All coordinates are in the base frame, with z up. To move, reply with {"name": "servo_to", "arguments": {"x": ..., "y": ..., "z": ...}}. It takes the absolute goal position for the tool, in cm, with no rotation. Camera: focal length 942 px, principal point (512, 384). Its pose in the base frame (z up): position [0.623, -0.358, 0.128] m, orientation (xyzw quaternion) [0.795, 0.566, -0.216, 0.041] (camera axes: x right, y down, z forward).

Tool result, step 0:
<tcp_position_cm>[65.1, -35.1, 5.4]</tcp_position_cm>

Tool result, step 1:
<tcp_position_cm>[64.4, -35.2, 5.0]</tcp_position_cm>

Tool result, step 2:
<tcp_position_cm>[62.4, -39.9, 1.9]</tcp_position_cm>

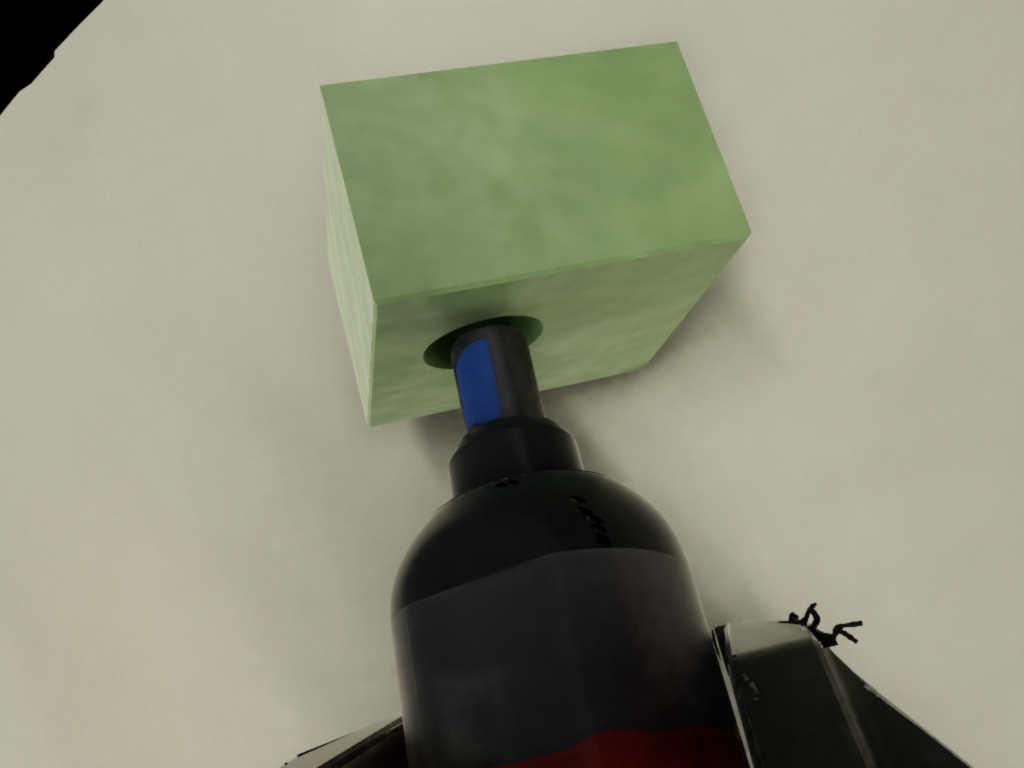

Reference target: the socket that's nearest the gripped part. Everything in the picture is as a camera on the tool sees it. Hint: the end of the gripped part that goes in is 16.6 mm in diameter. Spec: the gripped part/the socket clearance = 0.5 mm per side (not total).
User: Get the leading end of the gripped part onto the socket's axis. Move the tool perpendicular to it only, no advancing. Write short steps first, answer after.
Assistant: Now at [62.4, -39.9, 1.9]
Move by [0.0, -0.3, -0.6]
x: 62.4 + 0.0 = 62.4
y: -39.9 - 0.3 = -40.2
z: 1.9 - 0.6 = 1.3
Answer: {"name": "servo_to", "arguments": {"x": 62.4, "y": -40.2, "z": 1.3}}
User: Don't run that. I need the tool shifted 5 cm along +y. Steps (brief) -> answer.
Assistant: Now at [62.4, -39.9, 1.9]
Move by [0.0, 5.0, 0.0]
x: 62.4 + 0.0 = 62.4
y: -39.9 + 5.0 = -34.9
z: 1.9 + 0.0 = 1.9
Answer: {"name": "servo_to", "arguments": {"x": 62.4, "y": -34.9, "z": 1.9}}
